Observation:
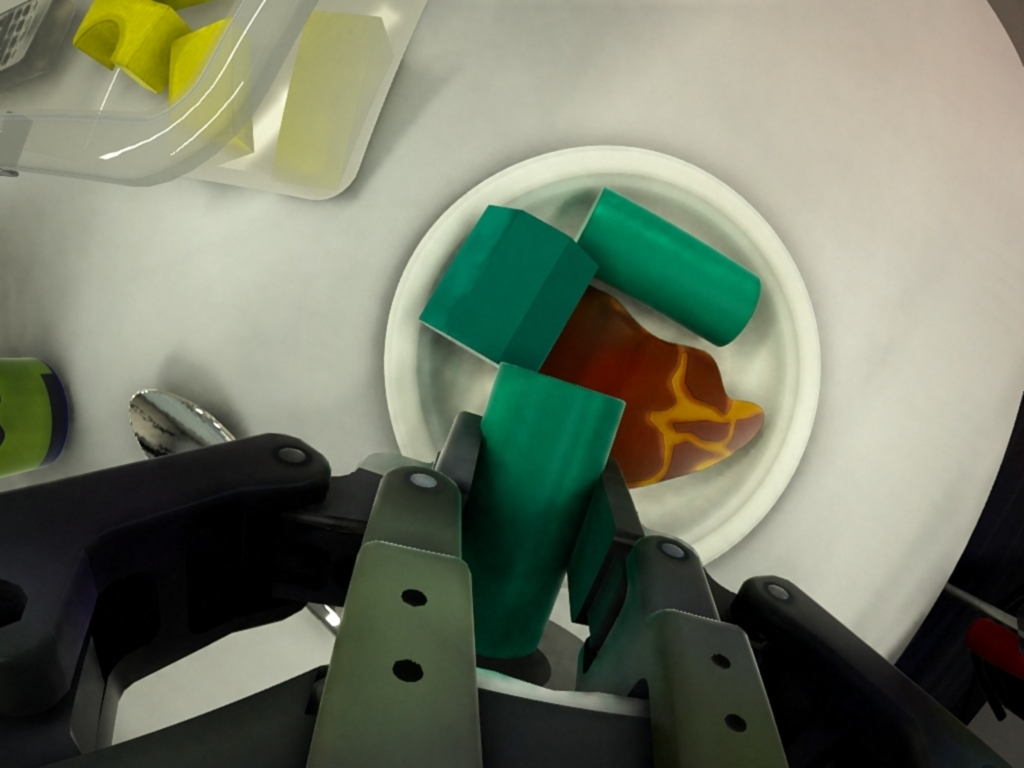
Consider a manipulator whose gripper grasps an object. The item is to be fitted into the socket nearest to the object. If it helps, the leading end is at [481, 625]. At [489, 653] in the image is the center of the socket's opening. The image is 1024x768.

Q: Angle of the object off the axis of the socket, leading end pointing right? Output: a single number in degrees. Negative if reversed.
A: 0
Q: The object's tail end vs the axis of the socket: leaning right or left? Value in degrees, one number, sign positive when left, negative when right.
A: 0
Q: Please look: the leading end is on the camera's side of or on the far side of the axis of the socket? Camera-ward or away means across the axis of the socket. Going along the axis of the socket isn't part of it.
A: Camera's side
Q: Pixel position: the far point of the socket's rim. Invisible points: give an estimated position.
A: [498, 626]
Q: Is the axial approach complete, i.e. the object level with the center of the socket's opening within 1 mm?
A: No
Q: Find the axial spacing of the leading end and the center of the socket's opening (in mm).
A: 8.0
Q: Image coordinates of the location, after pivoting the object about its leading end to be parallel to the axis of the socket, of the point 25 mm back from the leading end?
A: [514, 530]
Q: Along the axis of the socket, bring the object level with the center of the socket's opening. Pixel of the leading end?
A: [471, 651]
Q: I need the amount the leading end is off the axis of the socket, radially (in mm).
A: 4.9
